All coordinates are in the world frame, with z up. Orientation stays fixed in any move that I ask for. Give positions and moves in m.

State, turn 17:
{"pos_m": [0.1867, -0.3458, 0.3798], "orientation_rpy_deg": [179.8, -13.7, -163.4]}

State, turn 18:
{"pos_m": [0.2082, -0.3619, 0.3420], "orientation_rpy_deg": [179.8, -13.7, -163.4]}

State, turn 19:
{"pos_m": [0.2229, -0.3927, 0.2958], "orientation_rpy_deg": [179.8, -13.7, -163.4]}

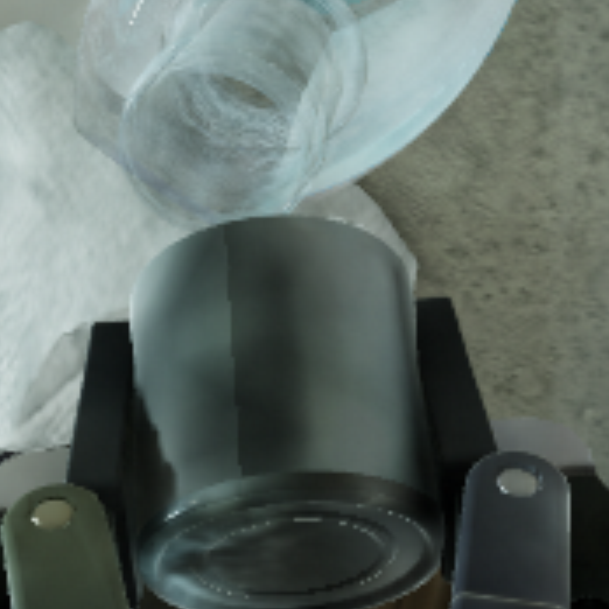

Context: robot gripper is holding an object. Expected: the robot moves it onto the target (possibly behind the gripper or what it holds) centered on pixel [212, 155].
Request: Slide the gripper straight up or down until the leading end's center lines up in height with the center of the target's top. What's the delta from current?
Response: [0.0000, 0.0000, -0.0302]

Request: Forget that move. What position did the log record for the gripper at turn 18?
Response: [0.2082, -0.3619, 0.3420]
